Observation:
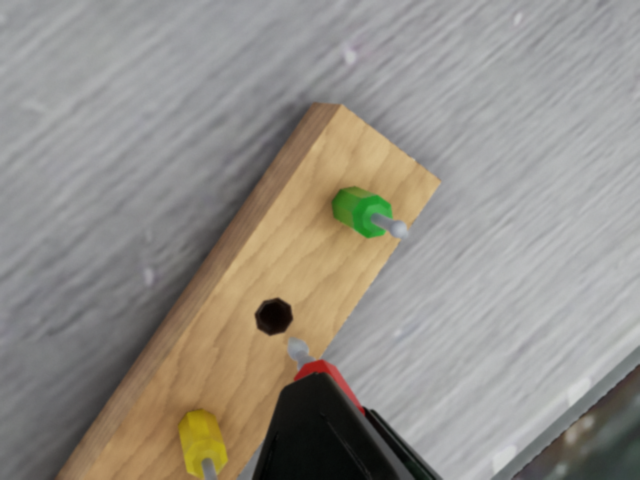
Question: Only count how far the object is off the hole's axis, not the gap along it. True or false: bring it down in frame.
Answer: False
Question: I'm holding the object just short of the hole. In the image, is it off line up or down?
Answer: down
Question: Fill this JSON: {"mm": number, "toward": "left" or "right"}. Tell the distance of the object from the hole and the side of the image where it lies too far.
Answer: {"mm": 1.3, "toward": "right"}
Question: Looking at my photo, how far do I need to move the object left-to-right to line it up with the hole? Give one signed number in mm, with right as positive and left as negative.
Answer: -1.3 mm
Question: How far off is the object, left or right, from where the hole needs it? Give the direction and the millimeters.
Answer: 1.3 mm right
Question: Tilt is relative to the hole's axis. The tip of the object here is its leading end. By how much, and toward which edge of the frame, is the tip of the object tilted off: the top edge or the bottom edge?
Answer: 10° toward the top edge
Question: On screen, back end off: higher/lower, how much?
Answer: Lower, 10°
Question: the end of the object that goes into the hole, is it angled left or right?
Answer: left
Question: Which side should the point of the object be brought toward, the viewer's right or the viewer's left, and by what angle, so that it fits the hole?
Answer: The viewer's right, 3°
